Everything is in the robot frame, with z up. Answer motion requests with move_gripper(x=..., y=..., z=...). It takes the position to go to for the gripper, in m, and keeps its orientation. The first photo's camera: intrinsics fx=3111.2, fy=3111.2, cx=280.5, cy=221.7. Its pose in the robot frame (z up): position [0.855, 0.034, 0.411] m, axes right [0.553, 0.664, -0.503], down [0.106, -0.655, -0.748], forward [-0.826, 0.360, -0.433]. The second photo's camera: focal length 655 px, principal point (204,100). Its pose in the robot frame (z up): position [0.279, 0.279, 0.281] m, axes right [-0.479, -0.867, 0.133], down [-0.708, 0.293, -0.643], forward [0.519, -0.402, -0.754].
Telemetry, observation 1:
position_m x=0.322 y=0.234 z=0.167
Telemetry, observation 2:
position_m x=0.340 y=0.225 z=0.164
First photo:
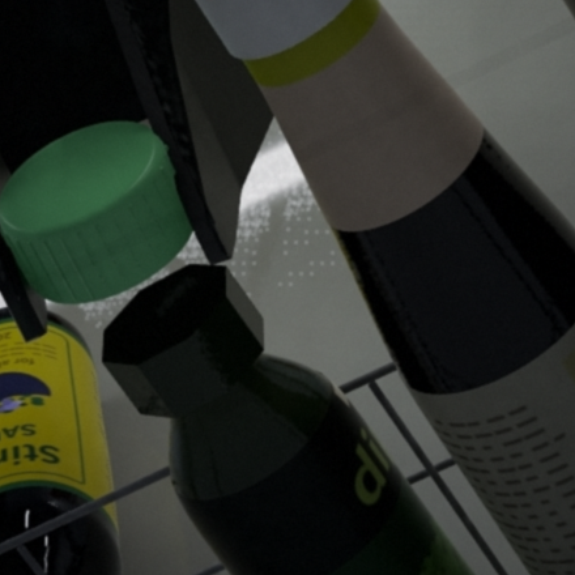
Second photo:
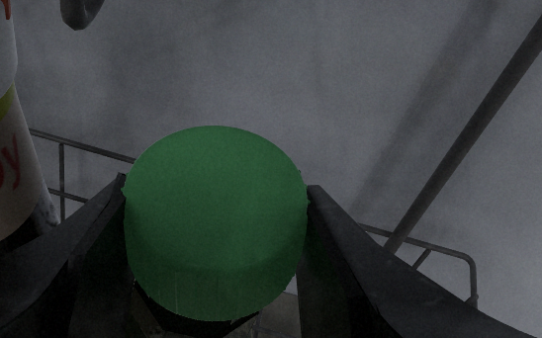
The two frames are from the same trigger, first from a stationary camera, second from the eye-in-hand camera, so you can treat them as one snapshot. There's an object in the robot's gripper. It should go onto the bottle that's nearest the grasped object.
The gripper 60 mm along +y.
move_gripper(x=0.340, y=0.285, z=0.164)
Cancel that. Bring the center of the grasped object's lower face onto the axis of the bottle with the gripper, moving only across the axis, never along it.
move_gripper(x=0.341, y=0.225, z=0.164)
